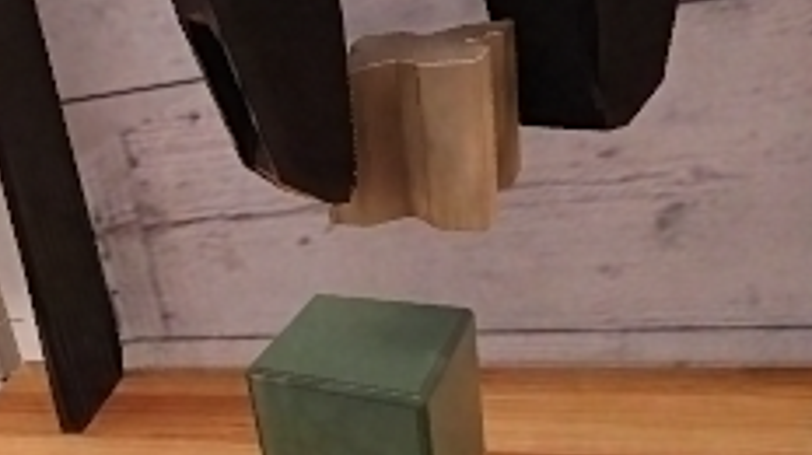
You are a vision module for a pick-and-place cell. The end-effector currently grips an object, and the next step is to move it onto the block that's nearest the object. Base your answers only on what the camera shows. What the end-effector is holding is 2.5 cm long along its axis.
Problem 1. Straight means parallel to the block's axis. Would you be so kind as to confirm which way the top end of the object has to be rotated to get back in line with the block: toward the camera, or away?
Away
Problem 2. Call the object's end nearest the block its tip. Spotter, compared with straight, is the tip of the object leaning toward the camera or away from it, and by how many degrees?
Away from the camera, 2°
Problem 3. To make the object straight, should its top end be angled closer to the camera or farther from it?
It should be angled farther from the camera.
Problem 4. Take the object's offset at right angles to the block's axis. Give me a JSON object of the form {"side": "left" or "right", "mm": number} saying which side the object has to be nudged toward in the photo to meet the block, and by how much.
{"side": "left", "mm": 13.1}
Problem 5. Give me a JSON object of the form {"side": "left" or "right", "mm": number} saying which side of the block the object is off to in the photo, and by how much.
{"side": "right", "mm": 13.1}
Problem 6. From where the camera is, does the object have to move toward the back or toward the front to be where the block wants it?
front
